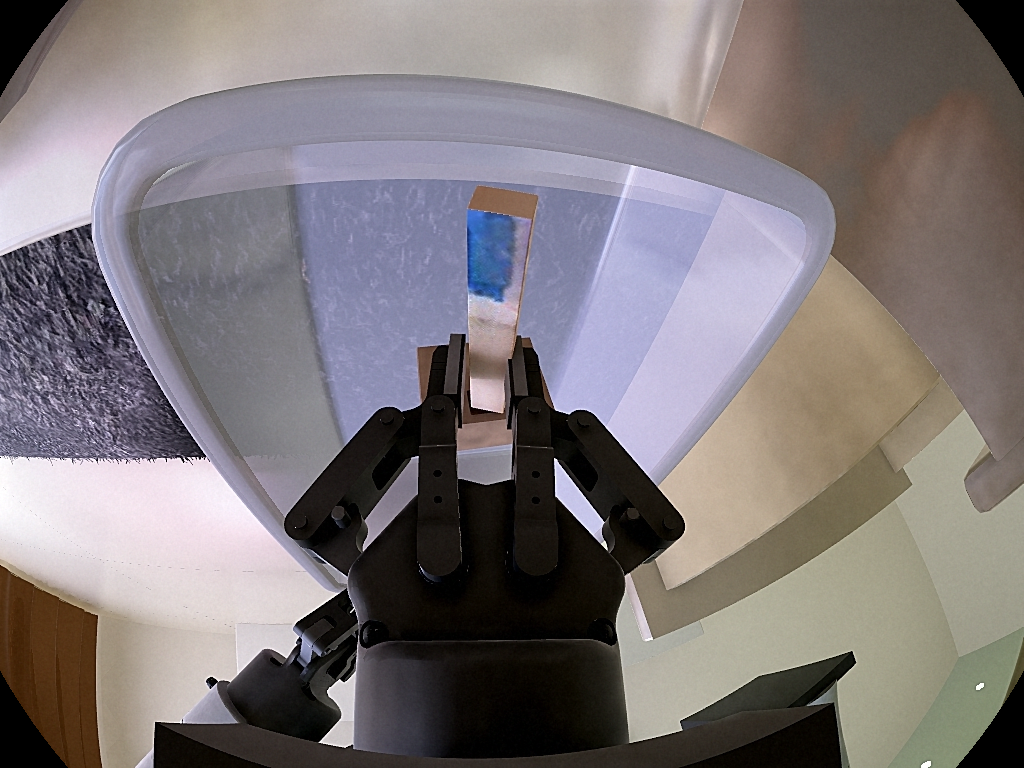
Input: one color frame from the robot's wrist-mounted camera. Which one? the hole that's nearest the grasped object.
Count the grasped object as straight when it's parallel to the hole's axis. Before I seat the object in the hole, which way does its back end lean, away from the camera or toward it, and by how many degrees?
Toward the camera, by 14 degrees.
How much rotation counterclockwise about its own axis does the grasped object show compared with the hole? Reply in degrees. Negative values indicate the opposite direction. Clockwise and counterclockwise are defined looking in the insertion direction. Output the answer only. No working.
-21
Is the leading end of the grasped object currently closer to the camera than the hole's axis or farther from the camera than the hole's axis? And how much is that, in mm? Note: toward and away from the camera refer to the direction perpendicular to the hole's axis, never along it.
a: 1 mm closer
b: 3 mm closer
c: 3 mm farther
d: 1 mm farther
b
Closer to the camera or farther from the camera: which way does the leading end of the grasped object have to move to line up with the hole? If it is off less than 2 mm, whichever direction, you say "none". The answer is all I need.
Farther
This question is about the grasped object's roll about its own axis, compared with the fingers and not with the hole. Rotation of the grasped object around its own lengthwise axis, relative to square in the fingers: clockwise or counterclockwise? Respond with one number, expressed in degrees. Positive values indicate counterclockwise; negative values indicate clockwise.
-11
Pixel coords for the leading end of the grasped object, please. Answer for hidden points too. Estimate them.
[489, 400]
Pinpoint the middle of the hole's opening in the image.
[489, 400]
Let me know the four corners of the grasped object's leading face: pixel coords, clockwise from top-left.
[475, 388], [507, 394], [503, 414], [470, 407]
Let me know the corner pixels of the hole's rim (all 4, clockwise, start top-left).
[466, 390], [506, 386], [513, 410], [470, 415]
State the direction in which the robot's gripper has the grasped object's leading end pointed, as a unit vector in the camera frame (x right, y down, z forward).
[-0.08, 0.45, 0.89]
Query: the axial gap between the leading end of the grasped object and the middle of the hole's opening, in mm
3
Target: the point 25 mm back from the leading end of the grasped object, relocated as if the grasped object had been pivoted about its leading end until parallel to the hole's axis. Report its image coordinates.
[491, 369]
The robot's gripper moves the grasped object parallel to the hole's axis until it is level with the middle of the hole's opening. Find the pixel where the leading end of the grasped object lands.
[488, 404]
